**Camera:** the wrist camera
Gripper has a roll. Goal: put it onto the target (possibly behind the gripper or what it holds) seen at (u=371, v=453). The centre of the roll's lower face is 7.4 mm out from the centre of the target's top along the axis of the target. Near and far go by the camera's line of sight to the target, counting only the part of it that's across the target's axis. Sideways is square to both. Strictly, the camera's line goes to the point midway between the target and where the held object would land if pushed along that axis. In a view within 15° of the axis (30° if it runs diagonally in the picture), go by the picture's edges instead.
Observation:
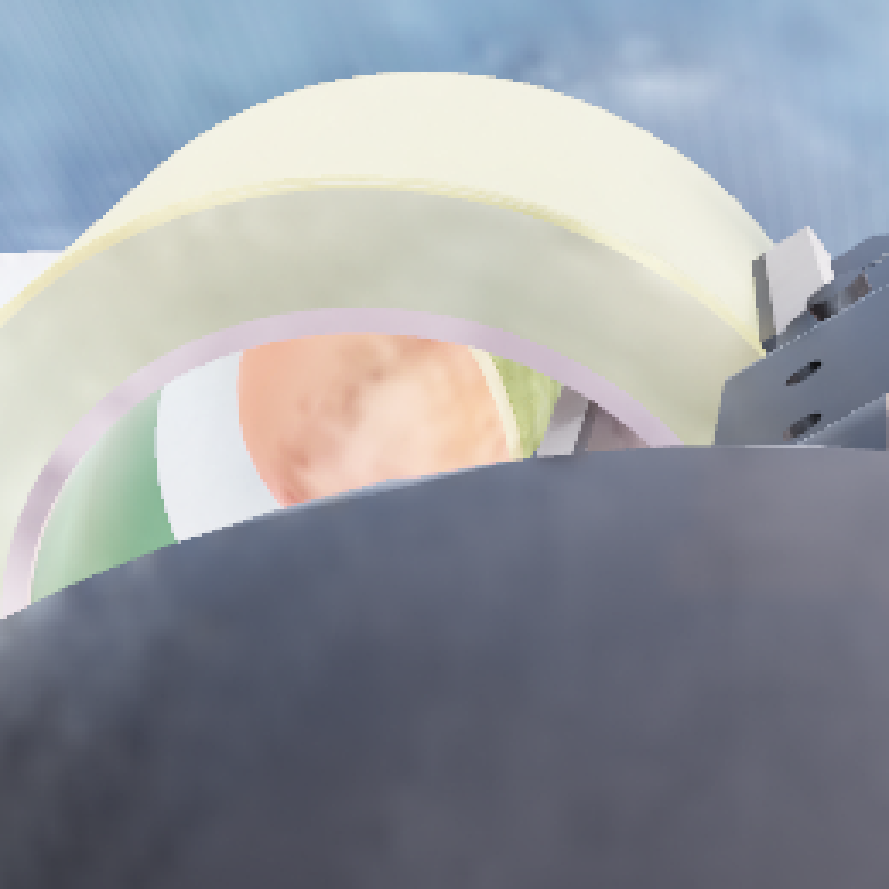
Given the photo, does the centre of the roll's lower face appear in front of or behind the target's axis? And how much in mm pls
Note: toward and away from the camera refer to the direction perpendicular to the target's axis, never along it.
5 mm in front

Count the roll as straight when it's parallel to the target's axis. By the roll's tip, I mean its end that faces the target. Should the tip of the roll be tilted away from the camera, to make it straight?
Yes

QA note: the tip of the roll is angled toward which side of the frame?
Left

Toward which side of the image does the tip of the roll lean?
Left

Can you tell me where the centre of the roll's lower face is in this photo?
(439, 475)

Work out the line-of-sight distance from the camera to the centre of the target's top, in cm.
21.1 cm

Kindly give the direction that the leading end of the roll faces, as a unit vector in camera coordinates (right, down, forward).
[0.06, -0.41, 0.91]

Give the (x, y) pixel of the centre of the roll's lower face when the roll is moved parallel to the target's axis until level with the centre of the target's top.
(448, 455)
